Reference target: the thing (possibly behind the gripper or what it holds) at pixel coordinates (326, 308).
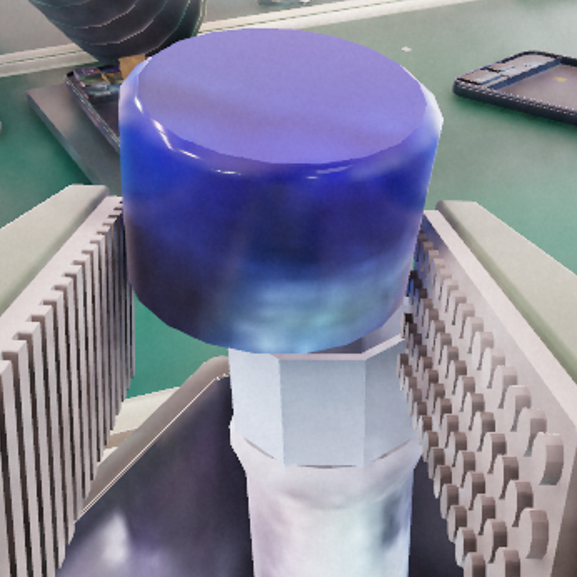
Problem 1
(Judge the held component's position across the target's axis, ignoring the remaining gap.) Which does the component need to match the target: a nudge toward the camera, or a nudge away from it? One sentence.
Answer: It needs a nudge away from the camera.
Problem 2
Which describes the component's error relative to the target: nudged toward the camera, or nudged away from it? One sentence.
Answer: It's nudged toward the camera.
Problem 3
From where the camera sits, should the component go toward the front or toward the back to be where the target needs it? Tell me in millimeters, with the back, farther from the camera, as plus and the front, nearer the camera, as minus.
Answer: +13.2 mm
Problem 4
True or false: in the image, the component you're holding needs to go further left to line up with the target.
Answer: False
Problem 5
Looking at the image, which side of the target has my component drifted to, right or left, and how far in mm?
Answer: Left, 7.5 mm
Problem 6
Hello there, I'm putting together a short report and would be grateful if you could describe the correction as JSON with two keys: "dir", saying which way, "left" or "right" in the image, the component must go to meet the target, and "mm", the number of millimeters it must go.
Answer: {"dir": "right", "mm": 7.5}
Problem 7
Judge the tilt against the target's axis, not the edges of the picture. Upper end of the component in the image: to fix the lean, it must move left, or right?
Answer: left
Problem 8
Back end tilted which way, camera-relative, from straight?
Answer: Toward the camera.
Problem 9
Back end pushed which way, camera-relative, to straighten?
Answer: Away from the camera.
